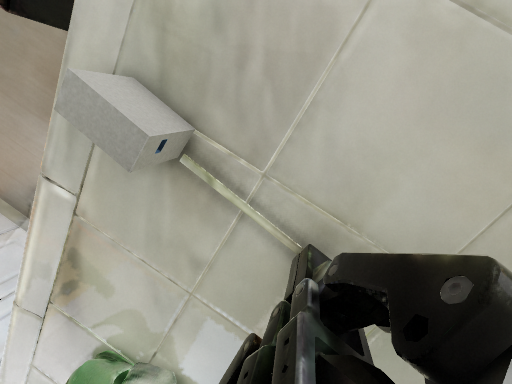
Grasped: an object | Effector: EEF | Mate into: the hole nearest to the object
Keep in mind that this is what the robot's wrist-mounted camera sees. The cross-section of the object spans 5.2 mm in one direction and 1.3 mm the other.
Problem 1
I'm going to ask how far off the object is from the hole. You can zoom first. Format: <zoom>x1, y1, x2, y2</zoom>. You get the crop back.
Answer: <zoom>140, 100, 240, 200</zoom>
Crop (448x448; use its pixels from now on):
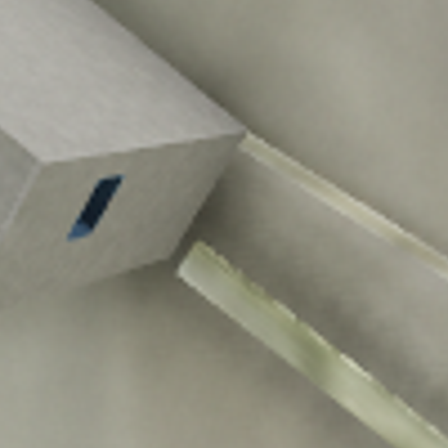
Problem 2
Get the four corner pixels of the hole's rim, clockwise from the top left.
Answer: (99, 180), (124, 175), (91, 233), (65, 240)
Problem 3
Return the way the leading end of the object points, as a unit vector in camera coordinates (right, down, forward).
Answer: [-0.78, -0.62, -0.02]
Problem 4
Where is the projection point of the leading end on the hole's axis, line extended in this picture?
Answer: (155, 258)
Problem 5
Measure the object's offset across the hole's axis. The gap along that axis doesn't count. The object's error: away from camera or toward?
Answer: Away from the camera.
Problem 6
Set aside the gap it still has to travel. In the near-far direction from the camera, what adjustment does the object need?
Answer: Move it nearer the camera.
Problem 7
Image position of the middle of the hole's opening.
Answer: (95, 207)
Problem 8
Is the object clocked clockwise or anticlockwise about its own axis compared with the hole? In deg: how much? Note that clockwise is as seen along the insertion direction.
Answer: Unclear from this view: probably between 40 degrees clockwise and 9 degrees anticlockwise. A closer look or another angle would help.
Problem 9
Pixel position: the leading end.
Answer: (188, 257)
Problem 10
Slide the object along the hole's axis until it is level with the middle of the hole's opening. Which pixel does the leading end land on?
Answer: (131, 209)
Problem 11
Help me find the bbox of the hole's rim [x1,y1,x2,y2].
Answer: [65, 175, 124, 240]
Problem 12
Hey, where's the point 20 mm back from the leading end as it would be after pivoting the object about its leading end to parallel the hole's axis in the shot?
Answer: (312, 360)
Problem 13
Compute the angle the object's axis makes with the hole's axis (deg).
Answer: 3 degrees
